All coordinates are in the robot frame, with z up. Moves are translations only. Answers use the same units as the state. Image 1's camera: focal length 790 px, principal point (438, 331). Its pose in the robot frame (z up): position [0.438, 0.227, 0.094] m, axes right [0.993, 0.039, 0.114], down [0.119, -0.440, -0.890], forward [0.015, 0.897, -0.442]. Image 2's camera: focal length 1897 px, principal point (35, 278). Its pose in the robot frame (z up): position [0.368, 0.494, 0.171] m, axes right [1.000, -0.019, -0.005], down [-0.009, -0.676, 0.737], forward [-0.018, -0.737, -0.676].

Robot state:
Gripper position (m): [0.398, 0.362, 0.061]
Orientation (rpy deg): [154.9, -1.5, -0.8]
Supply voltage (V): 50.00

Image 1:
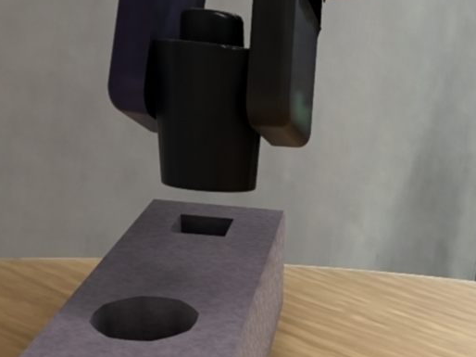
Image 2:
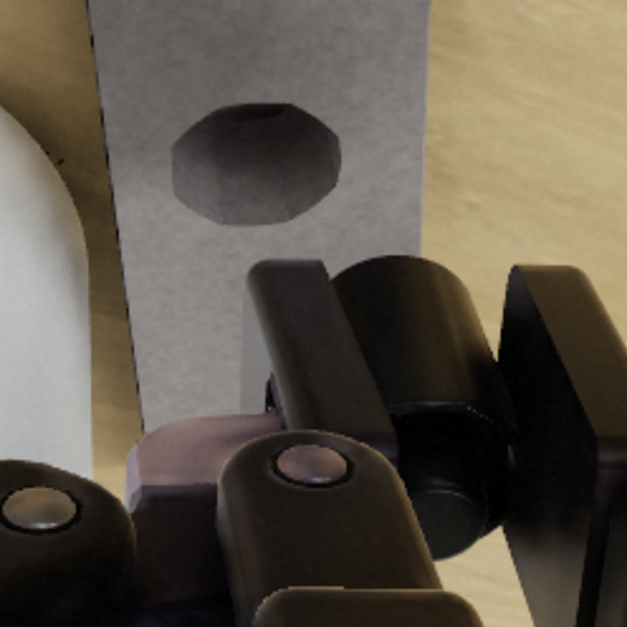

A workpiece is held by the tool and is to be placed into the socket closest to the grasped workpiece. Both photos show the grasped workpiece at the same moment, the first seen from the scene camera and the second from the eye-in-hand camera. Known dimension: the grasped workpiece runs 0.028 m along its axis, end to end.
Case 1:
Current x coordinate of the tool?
0.398
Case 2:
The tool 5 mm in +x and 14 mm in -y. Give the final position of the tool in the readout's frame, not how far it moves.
[0.403, 0.348, 0.061]
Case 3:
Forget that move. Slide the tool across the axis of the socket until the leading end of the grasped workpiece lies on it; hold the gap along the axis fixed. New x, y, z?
[0.387, 0.358, 0.061]
